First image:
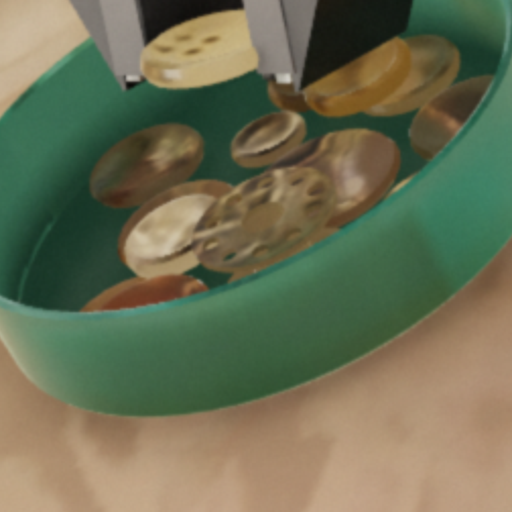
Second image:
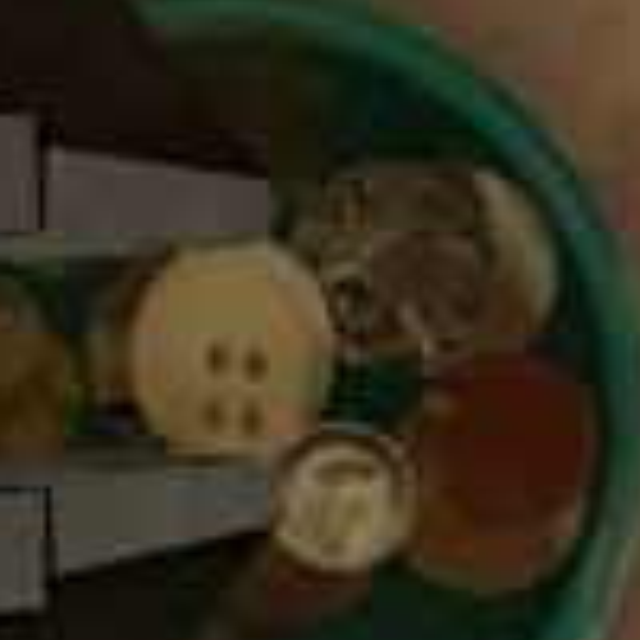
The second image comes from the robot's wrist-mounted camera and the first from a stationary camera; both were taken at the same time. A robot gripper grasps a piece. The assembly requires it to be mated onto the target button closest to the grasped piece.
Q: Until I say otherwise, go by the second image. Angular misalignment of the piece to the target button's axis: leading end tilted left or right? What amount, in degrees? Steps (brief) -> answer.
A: Leading end at (238, 354)
10 mm back along its center line: (198, 355)
If it were straight, that would be at (222, 356)
The difference has a component of 24.3 px left
At about 11.6 px/mm, that's 24.3 / 11.6 = 2.1 mm
Its back end leans asin(2.1 / 10) = 12° that way, so its leading end points right
Final answer: right, 12°

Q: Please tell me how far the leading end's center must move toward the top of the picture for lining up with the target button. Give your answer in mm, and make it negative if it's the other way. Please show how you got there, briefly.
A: Leading end at (238, 354), target button at (190, 354)
Gap along the axis ≈ 27.0 mm
Pushed straight on, it lands at (275, 349)
Its miss has a component of 4.3 px toward the top of the picture
Scale that way ≈ 9.78 px/mm
Offset = 4.3 / 9.78 = 0.4 mm
Final answer: -0.4

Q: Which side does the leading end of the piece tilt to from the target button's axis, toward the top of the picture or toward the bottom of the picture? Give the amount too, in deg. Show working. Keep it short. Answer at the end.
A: Leading end at (238, 354)
10 mm back along its center line: (198, 355)
If it were straight, that would be at (222, 356)
The difference has a component of 1.2 px toward the top of the picture
At about 12.09 px/mm, that's 1.2 / 12.09 = 0.1 mm
Its back end leans asin(0.1 / 10) = 1° that way, so its leading end points toward the bottom of the picture
Final answer: down, 1°

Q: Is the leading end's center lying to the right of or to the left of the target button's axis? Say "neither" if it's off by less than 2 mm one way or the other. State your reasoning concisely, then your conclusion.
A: Leading end at (238, 354), target button at (190, 354)
Gap along the axis ≈ 27.0 mm
Pushed straight on, it lands at (275, 349)
Its miss has a component of 85.5 px right
Scale that way ≈ 9.42 px/mm
Offset = 85.5 / 9.42 = 9.1 mm
Final answer: right
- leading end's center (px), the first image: (215, 63)
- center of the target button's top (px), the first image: (320, 176)
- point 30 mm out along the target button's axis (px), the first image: (237, 4)
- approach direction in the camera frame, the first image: [0.35, 0.79, 0.50]
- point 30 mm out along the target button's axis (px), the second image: (133, 361)
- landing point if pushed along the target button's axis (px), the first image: (292, 219)
